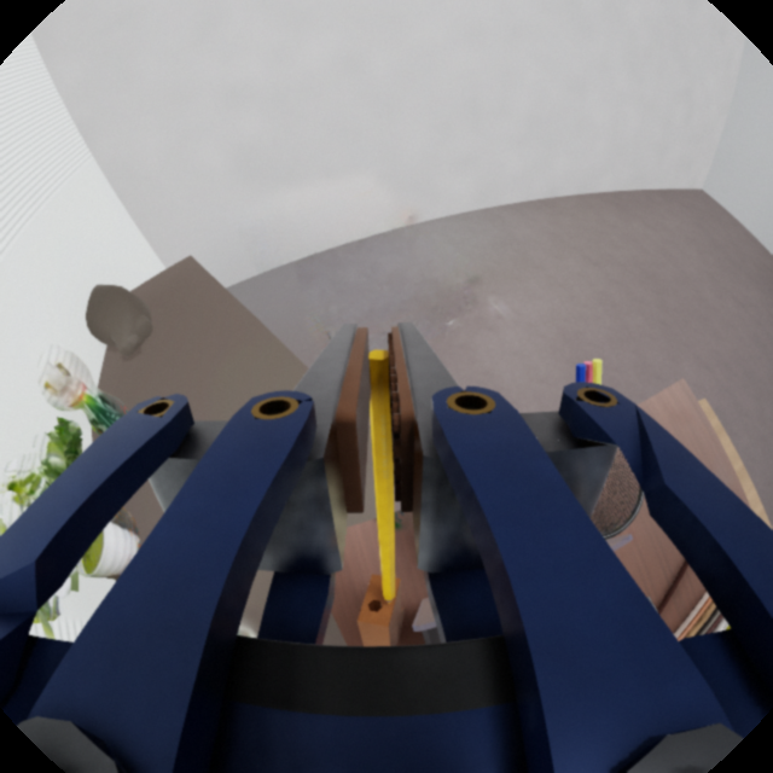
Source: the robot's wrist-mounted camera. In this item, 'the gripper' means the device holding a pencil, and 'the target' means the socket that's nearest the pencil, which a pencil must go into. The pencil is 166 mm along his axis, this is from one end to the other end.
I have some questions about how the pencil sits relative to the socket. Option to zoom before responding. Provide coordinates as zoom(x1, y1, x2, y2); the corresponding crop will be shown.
zoom(330, 510, 460, 640)
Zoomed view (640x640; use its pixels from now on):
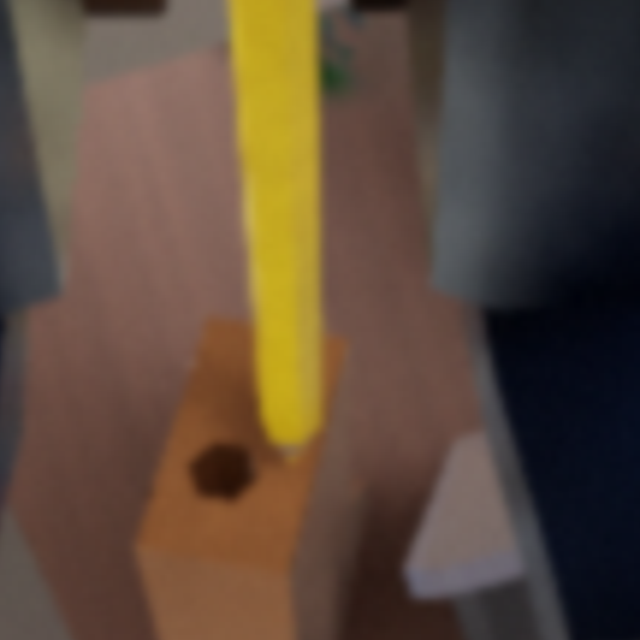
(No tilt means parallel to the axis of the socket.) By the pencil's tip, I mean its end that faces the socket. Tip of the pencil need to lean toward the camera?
Yes
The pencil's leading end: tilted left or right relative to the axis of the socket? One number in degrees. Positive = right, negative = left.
0
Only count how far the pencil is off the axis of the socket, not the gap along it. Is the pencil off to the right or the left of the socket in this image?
The right
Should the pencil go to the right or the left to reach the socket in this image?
The left
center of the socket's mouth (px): [223, 471]
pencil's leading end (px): [293, 458]
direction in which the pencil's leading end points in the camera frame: [0.03, 0.86, 0.51]
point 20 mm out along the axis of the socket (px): [212, 397]
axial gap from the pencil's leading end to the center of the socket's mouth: 2.1 mm
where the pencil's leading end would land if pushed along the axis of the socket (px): [294, 465]
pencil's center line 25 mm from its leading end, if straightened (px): [286, 361]
